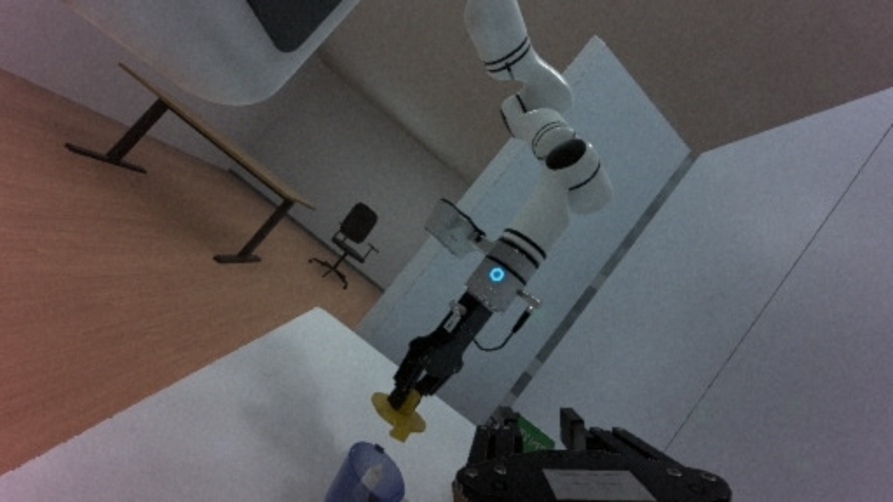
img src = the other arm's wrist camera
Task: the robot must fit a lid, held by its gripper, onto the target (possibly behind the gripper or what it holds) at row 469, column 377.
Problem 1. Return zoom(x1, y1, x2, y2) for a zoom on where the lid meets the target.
zoom(280, 322, 460, 502)
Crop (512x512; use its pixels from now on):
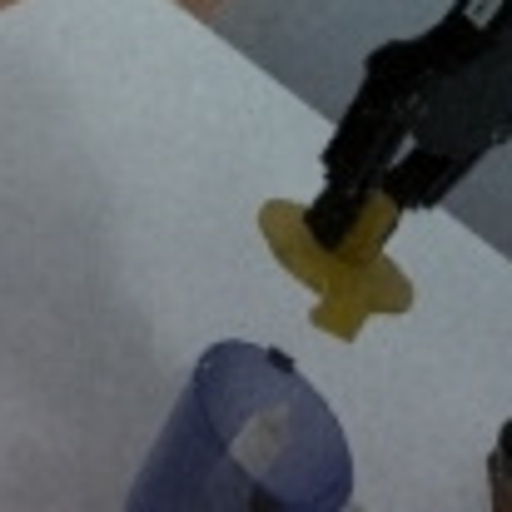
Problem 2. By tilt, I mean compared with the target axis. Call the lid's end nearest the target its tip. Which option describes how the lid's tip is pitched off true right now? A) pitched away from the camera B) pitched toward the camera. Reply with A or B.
B
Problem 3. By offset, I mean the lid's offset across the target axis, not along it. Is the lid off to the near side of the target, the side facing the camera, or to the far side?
far
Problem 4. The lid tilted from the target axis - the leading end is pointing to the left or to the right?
right
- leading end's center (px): x=322, y=279
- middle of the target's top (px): x=276, y=420
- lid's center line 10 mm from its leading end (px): x=335, y=254
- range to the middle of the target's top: 38.3 cm
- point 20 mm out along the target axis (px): x=313, y=371
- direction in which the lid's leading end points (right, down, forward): [-0.50, 0.85, -0.18]
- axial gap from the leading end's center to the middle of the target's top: 29 mm
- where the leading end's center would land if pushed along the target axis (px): x=274, y=339
